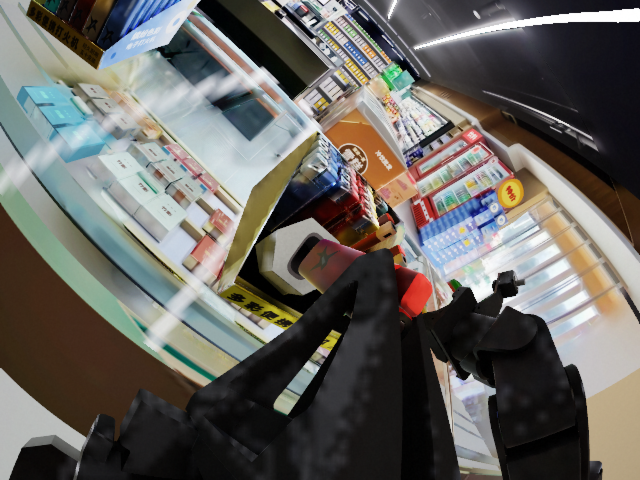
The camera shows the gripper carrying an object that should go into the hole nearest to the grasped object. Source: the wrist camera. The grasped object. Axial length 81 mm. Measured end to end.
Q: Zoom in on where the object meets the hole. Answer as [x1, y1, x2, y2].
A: [260, 190, 380, 310]
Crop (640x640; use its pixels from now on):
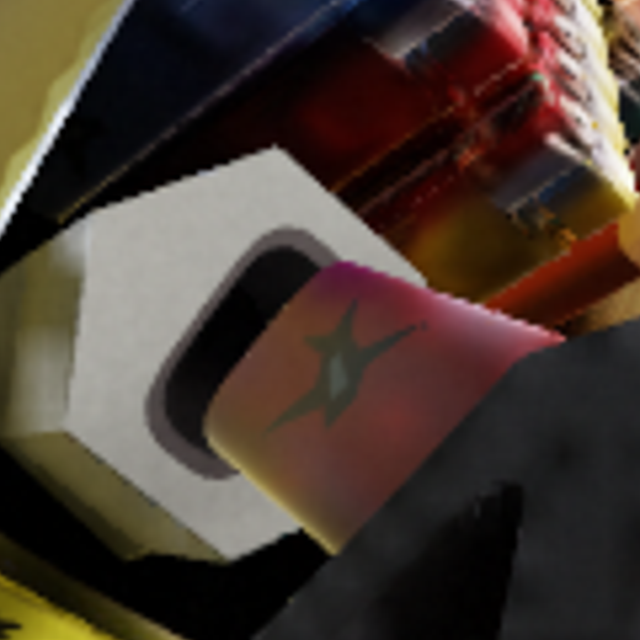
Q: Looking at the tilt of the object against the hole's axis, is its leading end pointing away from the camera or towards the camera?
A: Away
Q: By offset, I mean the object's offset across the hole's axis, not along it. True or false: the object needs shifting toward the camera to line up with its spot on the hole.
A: False
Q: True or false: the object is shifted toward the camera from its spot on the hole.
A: True
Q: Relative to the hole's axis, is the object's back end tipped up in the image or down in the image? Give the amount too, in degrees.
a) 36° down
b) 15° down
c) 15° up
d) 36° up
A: b
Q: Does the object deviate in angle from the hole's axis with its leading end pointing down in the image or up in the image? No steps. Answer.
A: Up
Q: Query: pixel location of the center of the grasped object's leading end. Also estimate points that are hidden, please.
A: (292, 362)
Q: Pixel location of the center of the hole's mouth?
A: (254, 350)
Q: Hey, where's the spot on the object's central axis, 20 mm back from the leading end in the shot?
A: (367, 406)
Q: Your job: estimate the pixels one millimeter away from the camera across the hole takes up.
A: 8.1
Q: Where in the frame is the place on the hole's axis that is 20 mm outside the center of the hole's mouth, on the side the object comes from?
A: (323, 335)
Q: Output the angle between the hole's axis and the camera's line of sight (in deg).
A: 21
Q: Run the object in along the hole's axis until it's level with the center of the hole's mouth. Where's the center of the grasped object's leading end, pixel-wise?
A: (219, 376)
